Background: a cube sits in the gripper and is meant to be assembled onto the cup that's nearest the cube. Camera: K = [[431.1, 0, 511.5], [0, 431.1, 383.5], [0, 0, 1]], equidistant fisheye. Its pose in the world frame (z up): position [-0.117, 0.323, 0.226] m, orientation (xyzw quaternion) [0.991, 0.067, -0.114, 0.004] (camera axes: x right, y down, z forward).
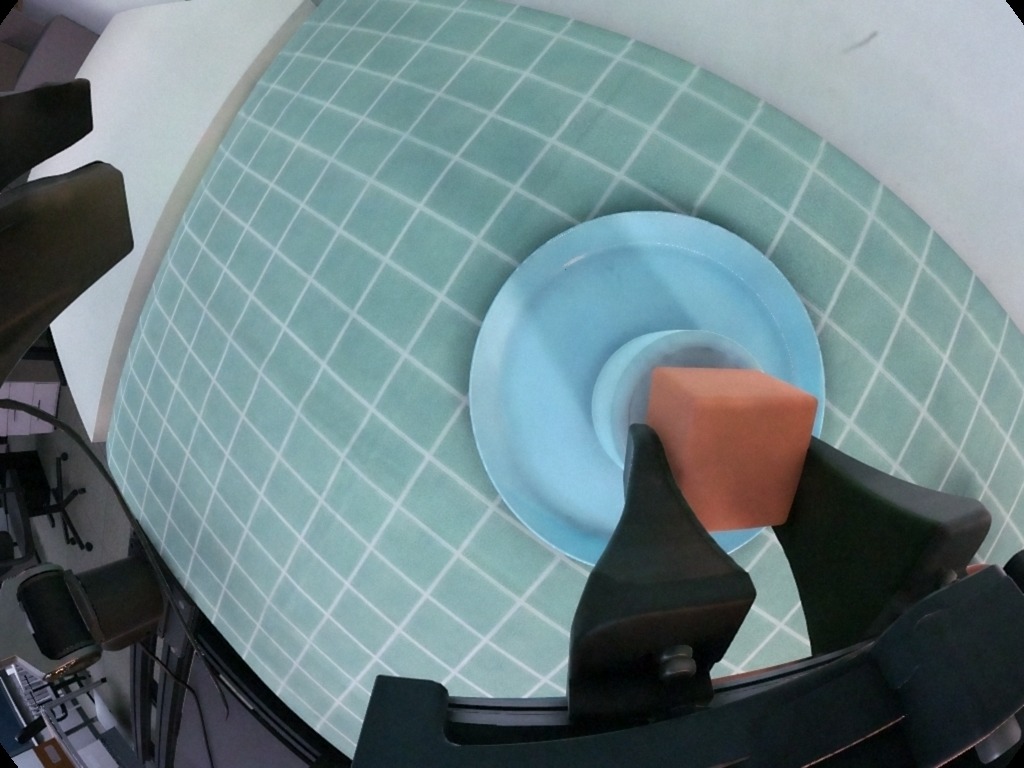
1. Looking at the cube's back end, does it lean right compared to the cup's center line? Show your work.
Leading end at (700, 425)
30 mm back along its center line: (741, 466)
If it were straight, that would be at (726, 436)
The difference has a component of 18.7 px right
At about 3.97 px/mm, that's 18.7 / 3.97 = 4.7 mm
Its back end leans asin(4.7 / 30) = 9° that way, so its leading end points left
So: yes

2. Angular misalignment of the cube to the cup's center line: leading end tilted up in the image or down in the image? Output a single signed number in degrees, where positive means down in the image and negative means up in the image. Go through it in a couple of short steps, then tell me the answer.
Leading end at (700, 425)
30 mm back along its center line: (741, 466)
If it were straight, that would be at (726, 436)
The difference has a component of 31.6 px down in the image
At about 4.27 px/mm, that's 31.6 / 4.27 = 7.4 mm
Its back end leans asin(7.4 / 30) = 14° that way, so its leading end points up in the image
So: -14

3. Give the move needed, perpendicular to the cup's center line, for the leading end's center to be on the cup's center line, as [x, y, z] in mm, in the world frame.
[0.7, 1.7, 0.0]

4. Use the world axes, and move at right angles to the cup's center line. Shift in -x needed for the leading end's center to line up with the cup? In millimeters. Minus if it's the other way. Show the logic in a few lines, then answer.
Move right ≈ 0.9 mm, along [0.99, 0.14, 0.00]
Move down in the image ≈ -1.6 mm, along [0.14, -0.99, 0.00]
x: 0.9 × 0.99 + -1.6 × 0.14 = 0.7 mm
So: -0.7

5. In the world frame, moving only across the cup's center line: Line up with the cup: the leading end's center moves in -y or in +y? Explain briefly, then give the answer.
Move right ≈ 0.9 mm, along [0.99, 0.14, 0.00]
Move down in the image ≈ -1.6 mm, along [0.14, -0.99, 0.00]
y: 0.9 × 0.14 + -1.6 × -0.99 = 1.7 mm
So: +y

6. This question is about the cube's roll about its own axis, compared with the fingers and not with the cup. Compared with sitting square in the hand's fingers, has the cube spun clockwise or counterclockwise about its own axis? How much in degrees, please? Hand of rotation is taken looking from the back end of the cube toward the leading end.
5 degrees clockwise

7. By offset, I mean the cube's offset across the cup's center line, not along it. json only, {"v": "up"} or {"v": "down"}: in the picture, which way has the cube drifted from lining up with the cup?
{"v": "down"}

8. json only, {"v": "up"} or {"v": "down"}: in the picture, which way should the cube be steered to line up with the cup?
{"v": "up"}

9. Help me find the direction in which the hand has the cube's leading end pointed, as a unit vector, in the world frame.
[-0.19, 0.22, -0.96]
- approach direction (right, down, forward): [0.23, 0.01, 0.97]
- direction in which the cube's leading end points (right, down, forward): [0.06, -0.24, 0.97]

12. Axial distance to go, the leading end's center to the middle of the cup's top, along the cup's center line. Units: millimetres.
Can't tell exactly when looking along the axis: roughly 3 to 18 mm. A look from the side would help.
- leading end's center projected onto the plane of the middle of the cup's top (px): (693, 422)
